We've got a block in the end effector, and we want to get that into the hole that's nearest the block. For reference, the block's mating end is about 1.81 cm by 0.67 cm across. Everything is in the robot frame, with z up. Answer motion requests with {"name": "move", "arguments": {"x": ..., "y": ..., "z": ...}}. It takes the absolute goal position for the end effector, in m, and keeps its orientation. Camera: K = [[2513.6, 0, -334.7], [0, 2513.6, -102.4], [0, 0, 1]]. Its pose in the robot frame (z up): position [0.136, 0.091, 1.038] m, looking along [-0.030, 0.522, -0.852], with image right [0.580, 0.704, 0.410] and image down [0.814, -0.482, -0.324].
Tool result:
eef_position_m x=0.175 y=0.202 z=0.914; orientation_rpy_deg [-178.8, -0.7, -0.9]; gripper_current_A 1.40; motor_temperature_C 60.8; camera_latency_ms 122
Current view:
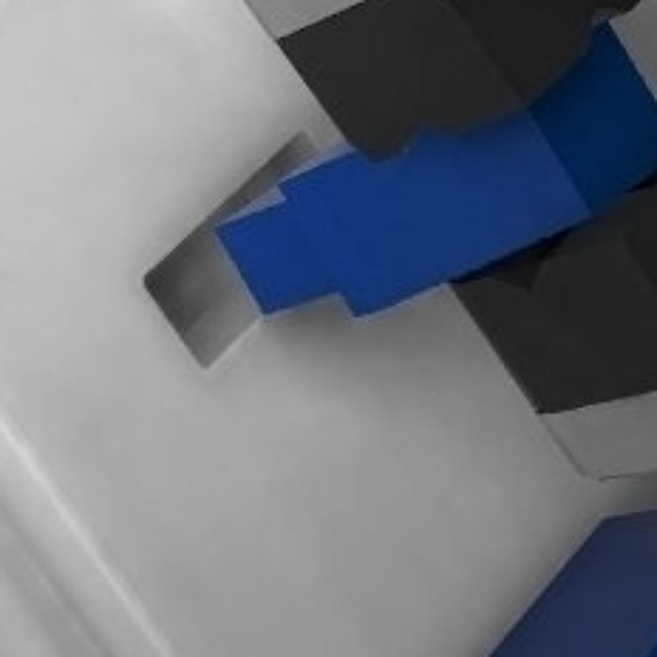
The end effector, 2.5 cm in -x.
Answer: {"name": "move", "arguments": {"x": 0.150, "y": 0.202, "z": 0.914}}
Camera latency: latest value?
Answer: 122 ms
